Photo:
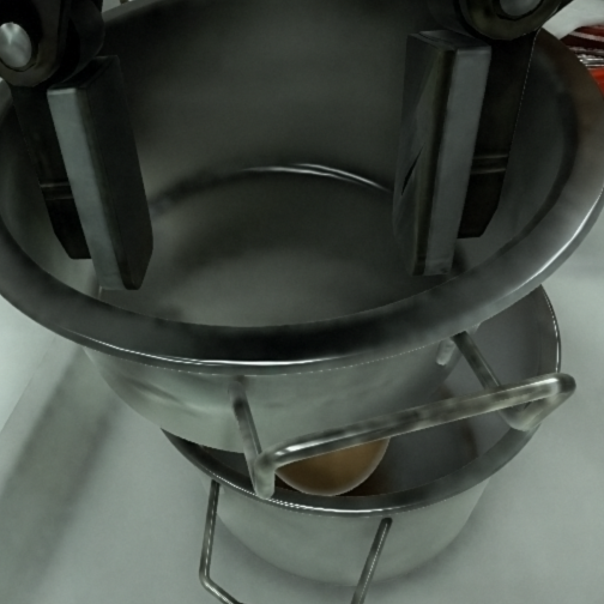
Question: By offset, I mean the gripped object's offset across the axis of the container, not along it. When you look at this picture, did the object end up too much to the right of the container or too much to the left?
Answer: left

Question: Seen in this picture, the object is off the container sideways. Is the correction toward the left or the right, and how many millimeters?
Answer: Toward the right, 13.5 mm

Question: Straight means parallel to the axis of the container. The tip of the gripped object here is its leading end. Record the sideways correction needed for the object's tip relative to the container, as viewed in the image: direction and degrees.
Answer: Right, 3°

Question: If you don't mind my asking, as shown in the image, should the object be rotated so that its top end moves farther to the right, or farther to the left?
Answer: Its top end should move 3° farther to the left.

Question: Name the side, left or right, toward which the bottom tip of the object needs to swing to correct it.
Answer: right

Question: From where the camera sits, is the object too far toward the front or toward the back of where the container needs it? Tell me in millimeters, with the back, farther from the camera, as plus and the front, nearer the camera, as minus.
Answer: +1.6 mm

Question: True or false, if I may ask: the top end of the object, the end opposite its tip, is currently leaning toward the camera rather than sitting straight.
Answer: True
